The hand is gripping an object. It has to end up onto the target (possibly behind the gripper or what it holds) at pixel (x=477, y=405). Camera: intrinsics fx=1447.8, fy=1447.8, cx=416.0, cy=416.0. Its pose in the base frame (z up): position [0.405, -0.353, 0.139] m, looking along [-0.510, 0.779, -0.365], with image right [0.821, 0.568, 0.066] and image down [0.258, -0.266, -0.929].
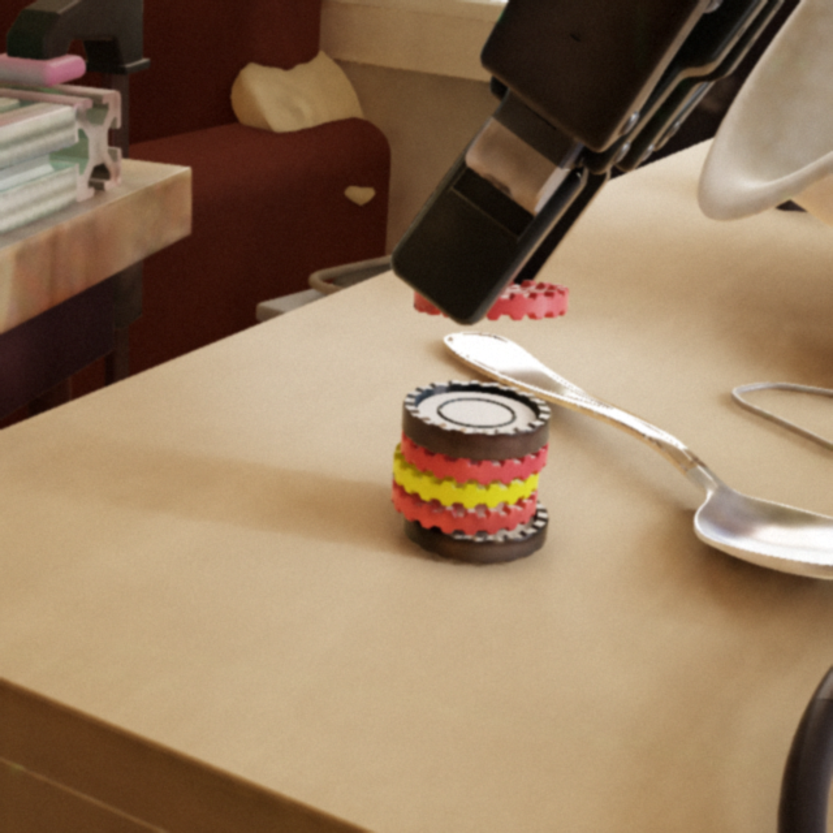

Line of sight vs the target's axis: 69°

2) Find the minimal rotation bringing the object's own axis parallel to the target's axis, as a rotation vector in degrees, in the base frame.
[7, 8, 0]
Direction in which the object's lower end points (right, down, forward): [-0.02, 0.98, 0.19]

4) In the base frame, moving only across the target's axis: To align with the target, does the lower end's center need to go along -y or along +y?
+y

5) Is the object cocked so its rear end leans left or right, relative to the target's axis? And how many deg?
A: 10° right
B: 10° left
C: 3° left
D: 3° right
C

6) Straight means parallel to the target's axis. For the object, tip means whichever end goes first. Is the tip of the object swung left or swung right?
It's swung right.
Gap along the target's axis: 21.7 mm

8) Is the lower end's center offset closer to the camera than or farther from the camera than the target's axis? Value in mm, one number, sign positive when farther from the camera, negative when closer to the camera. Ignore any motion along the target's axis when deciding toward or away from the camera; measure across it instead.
-1.5
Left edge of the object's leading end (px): (413, 308)

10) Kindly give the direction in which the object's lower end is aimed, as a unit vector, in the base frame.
[0.14, -0.12, -0.98]

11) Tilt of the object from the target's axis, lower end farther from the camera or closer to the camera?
Closer

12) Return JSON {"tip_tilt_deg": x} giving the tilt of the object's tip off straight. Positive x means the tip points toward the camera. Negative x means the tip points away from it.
{"tip_tilt_deg": 10}
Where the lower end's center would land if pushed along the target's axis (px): (481, 408)
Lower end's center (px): (490, 310)
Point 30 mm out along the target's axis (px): (489, 269)
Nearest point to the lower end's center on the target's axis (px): (485, 308)
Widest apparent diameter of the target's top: 150 px
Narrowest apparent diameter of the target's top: 53 px
